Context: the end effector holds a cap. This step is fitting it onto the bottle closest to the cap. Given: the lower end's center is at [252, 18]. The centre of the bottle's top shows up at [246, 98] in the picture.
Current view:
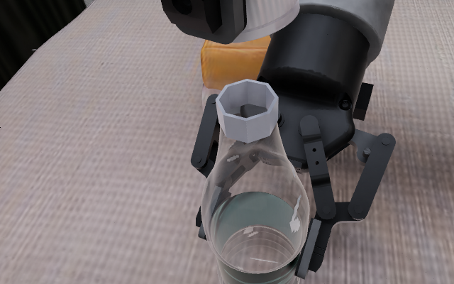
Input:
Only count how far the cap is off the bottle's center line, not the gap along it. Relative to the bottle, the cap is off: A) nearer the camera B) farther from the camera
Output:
A

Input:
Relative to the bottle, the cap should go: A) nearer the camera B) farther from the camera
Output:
B

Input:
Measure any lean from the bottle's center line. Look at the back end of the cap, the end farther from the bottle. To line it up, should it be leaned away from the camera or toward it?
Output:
Toward it

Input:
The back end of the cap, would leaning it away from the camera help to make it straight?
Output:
No

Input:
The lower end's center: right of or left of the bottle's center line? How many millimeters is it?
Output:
4 mm right

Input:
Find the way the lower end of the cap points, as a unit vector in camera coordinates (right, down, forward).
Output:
[0.28, 0.71, 0.65]

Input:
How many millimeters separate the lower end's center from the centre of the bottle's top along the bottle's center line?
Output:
37 mm

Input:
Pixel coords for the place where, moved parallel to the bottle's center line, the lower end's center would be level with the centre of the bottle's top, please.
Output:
[255, 101]
